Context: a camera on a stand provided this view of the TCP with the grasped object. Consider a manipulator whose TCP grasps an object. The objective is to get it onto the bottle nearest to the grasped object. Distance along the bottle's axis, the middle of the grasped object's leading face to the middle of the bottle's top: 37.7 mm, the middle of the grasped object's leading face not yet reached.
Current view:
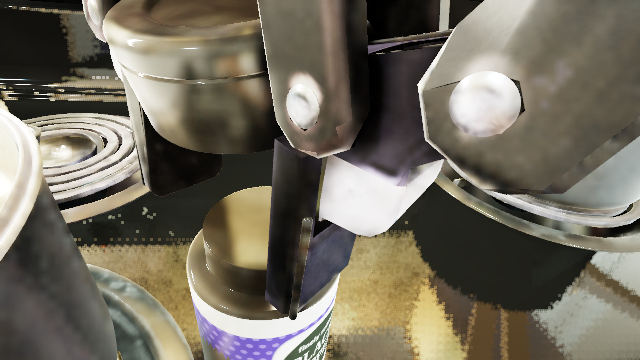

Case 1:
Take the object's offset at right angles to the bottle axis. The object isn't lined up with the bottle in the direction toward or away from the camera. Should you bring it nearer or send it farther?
Farther

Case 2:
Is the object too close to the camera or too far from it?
Too close

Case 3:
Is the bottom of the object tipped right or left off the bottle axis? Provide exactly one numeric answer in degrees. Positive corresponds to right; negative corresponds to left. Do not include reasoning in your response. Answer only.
11

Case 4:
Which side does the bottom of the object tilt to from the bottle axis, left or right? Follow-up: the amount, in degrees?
right, 11°

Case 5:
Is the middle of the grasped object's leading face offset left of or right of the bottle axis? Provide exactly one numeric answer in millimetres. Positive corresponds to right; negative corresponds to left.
-2.0

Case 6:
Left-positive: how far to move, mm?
-2.0 mm

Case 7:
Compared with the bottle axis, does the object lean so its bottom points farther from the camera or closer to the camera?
farther
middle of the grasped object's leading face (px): (258, 87)
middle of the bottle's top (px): (267, 220)
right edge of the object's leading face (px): (361, 73)
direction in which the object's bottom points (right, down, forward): [0.08, 0.70, 0.71]
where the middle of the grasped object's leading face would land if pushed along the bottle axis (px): (259, 222)
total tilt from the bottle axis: 15°
